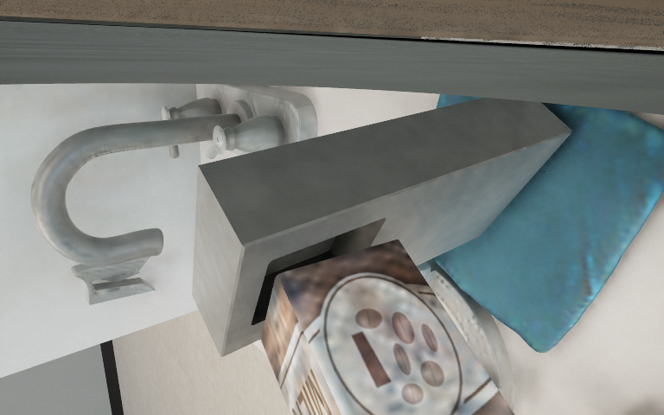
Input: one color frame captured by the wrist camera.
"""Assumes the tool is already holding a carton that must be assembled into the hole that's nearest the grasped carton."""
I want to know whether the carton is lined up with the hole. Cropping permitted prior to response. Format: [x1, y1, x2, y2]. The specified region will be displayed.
[150, 85, 480, 415]
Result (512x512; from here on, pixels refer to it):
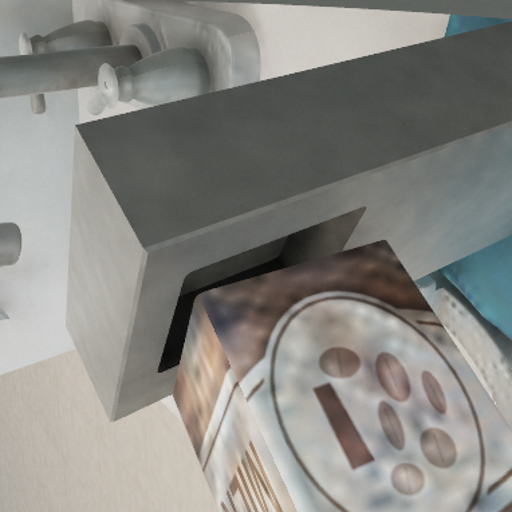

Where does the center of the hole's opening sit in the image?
(258, 292)

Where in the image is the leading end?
(275, 321)

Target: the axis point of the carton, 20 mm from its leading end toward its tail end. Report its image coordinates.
(325, 417)

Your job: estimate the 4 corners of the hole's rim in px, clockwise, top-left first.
(185, 273), (368, 204), (310, 305), (156, 375)

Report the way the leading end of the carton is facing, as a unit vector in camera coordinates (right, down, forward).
[-0.43, -0.73, 0.52]

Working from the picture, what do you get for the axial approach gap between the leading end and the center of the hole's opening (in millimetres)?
6.5

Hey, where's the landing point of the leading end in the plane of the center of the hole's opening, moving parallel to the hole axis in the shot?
(258, 293)

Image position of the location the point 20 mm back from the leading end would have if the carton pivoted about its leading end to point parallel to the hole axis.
(333, 415)

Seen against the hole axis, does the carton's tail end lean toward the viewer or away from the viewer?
toward

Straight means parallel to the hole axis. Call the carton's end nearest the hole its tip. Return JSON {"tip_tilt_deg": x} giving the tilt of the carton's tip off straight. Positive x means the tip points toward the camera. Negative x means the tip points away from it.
{"tip_tilt_deg": -5.7}

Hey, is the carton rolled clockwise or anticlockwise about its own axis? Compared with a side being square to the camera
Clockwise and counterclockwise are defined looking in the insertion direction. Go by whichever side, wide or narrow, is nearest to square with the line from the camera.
clockwise

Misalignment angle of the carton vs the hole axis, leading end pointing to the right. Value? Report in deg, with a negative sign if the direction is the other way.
4.2

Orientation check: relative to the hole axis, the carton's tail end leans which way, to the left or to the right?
left
